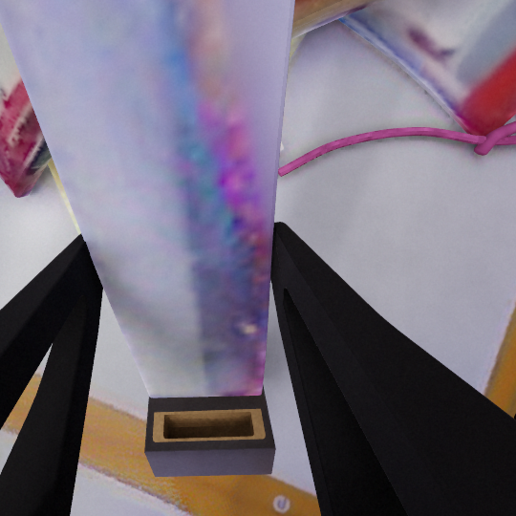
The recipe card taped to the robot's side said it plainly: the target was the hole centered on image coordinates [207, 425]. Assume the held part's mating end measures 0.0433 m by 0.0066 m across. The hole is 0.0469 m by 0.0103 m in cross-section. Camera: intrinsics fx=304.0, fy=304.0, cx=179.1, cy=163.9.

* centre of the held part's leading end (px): (204, 387)
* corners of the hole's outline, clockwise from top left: (164, 414), (250, 411), (254, 436), (163, 438)
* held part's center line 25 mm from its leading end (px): (201, 353)
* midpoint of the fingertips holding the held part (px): (182, 241)
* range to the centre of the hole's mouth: 21.2 cm
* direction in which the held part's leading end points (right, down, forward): [0.09, 0.85, 0.52]
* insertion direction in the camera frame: [0.10, 0.85, 0.51]
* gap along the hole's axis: 67.3 mm
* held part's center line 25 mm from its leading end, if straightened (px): (200, 352)
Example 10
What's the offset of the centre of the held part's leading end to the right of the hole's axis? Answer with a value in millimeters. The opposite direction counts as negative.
0.6
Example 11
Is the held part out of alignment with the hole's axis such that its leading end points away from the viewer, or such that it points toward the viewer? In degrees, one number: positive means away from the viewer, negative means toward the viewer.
0
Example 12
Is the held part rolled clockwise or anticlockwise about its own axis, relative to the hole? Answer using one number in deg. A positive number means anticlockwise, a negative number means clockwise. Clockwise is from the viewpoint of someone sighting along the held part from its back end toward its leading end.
0
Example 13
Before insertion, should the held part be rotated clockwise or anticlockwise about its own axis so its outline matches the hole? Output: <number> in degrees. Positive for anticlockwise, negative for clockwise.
0
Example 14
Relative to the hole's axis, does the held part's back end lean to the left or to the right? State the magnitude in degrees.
1 degree right
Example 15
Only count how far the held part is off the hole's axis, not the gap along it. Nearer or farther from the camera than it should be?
nearer
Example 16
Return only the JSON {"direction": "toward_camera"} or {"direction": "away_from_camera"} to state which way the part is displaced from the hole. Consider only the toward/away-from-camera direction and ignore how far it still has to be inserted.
{"direction": "toward_camera"}
